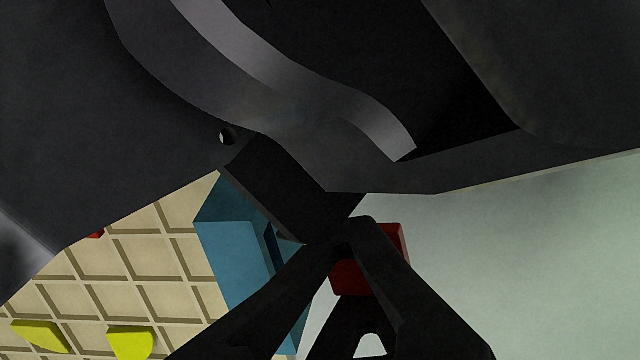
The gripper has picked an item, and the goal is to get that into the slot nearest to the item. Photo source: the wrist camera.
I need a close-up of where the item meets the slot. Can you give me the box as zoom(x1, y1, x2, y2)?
zoom(220, 110, 470, 360)
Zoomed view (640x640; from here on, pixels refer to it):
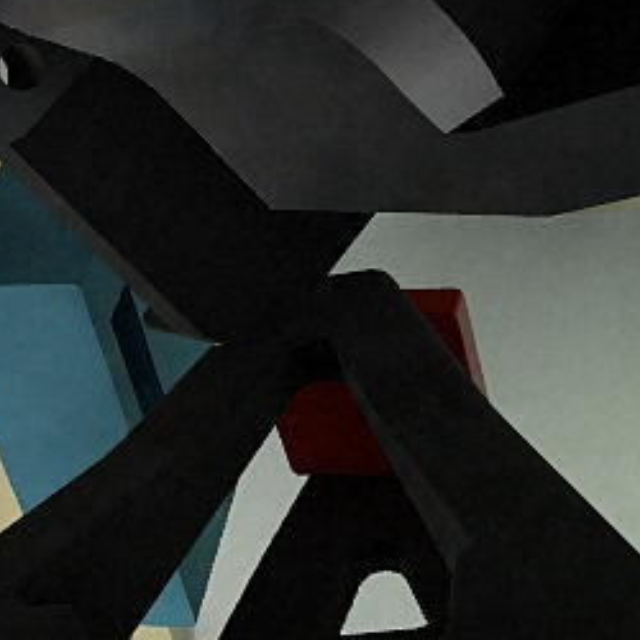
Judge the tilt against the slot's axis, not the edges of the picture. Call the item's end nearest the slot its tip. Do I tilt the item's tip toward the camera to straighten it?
Yes.
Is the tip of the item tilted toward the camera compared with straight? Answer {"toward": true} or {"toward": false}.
{"toward": false}
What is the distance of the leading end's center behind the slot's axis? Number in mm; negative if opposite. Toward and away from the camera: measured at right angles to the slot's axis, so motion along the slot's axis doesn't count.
-4.1
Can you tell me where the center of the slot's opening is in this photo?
[147, 386]
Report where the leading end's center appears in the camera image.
[270, 387]
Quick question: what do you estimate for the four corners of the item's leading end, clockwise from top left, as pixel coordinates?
[248, 292], [300, 451], [291, 477], [237, 317]
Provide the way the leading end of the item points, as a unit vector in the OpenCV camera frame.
[-0.93, 0.05, 0.37]
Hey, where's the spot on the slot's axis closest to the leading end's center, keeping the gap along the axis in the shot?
[280, 385]
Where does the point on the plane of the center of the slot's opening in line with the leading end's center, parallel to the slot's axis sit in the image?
[135, 388]
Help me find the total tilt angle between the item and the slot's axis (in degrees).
5°
